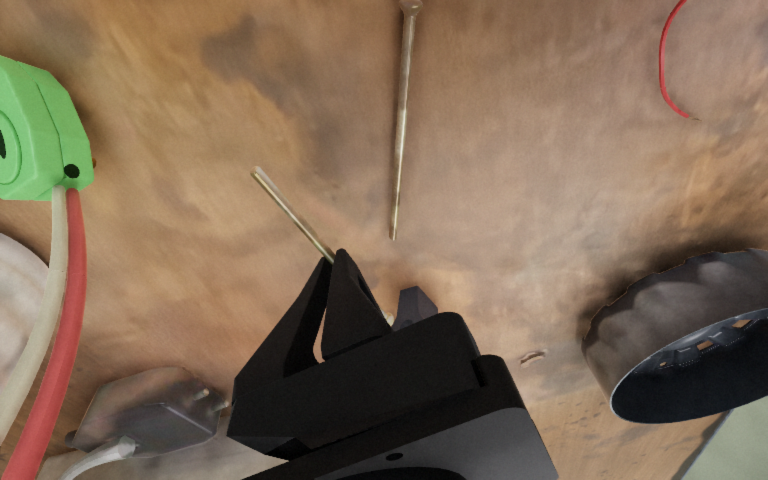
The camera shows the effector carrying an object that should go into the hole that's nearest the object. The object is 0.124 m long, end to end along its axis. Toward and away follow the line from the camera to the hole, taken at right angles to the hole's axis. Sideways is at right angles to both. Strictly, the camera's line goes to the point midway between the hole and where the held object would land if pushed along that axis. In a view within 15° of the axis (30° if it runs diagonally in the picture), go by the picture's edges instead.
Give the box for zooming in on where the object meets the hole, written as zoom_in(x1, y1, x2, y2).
zoom_in(340, 270, 440, 370)
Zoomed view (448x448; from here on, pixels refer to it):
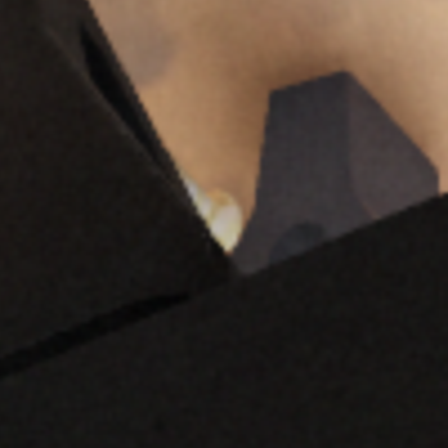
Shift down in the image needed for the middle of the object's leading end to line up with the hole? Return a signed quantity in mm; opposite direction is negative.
-4.6
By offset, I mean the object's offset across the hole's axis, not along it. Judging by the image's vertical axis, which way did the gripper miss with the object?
Down
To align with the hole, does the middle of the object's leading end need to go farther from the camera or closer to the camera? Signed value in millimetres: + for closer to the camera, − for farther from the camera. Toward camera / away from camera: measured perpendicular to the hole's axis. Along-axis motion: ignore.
4.3
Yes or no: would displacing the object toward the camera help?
Yes
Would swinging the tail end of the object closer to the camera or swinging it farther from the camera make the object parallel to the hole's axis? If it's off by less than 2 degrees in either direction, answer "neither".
Farther
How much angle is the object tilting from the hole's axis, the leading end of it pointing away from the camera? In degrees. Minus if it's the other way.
11
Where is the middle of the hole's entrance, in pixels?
(298, 257)
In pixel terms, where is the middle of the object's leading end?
(213, 228)
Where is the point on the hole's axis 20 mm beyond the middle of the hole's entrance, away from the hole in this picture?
(217, 180)
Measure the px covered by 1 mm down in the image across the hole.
7.8
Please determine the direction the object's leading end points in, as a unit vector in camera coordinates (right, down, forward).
[0.38, 0.57, 0.73]
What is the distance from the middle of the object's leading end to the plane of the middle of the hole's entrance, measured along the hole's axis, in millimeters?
10.5 mm
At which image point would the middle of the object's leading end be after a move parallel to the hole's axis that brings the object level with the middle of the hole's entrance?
(255, 267)
